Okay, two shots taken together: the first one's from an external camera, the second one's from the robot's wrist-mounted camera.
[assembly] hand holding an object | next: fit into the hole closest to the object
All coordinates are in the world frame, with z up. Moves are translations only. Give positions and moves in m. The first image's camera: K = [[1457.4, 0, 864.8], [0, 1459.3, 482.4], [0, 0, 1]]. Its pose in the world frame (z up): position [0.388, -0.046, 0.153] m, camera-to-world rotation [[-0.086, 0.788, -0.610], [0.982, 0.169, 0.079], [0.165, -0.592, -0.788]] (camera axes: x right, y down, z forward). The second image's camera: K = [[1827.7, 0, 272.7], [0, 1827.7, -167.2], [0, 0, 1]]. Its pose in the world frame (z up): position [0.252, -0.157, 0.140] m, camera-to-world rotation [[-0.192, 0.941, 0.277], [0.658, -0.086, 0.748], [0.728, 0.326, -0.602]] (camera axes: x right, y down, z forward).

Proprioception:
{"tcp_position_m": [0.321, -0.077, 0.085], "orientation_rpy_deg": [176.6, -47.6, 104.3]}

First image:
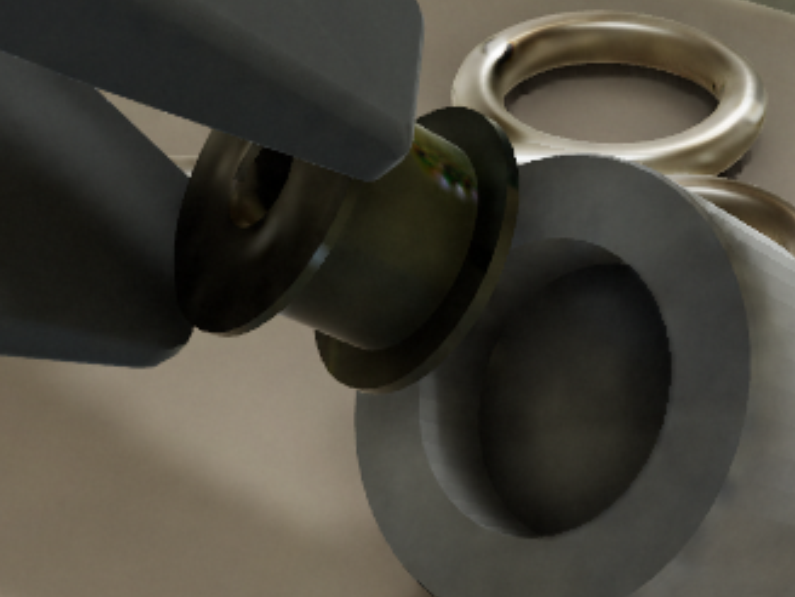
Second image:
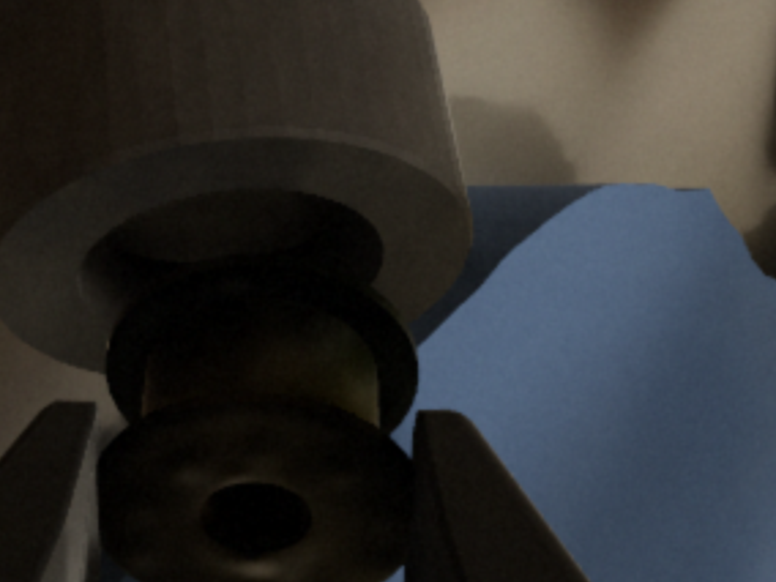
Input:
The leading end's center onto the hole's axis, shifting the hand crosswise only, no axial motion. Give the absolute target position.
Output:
[0.328, -0.074, 0.083]
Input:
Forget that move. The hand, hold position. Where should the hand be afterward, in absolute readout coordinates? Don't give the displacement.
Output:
[0.321, -0.077, 0.085]
